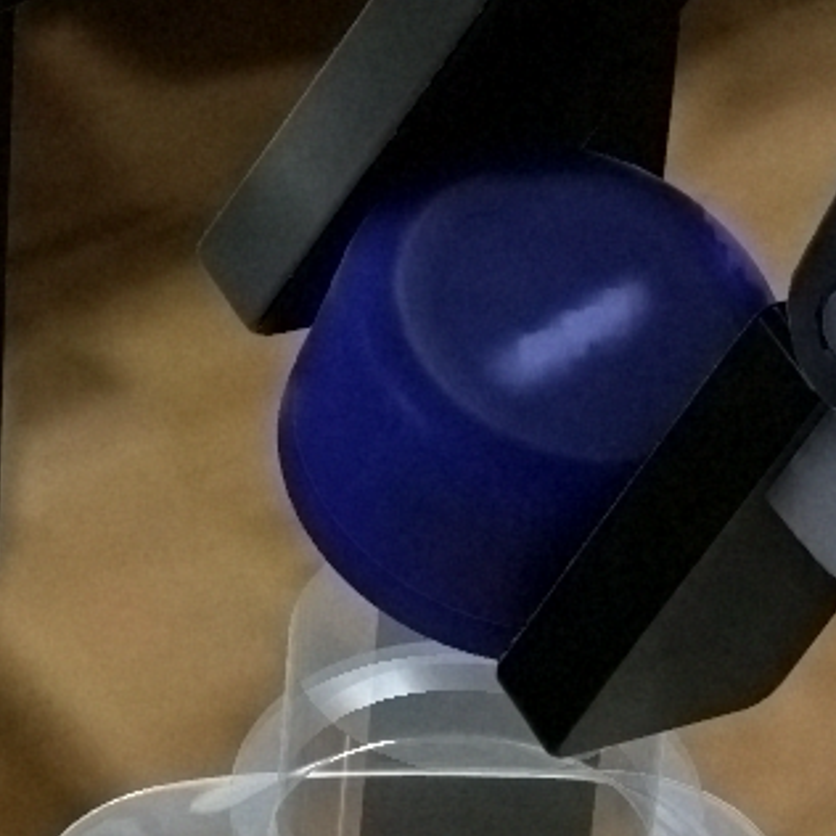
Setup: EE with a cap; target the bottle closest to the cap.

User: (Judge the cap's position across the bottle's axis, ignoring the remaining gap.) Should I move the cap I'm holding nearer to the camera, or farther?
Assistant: I should move it nearer.
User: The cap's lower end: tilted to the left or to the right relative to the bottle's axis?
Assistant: left
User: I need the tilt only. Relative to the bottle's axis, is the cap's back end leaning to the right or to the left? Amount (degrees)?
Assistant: right, 12°
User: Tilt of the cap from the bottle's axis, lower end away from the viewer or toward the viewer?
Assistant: away
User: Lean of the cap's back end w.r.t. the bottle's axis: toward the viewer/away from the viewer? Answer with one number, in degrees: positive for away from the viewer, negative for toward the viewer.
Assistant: -10
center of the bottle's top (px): (480, 641)
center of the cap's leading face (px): (503, 473)
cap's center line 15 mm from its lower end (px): (565, 340)
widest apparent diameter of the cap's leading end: 473 px
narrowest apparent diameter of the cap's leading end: 364 px
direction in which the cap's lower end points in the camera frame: [-0.18, 0.54, 0.82]
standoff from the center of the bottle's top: 12.2 mm
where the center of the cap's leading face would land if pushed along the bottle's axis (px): (491, 607)
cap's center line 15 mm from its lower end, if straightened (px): (519, 303)
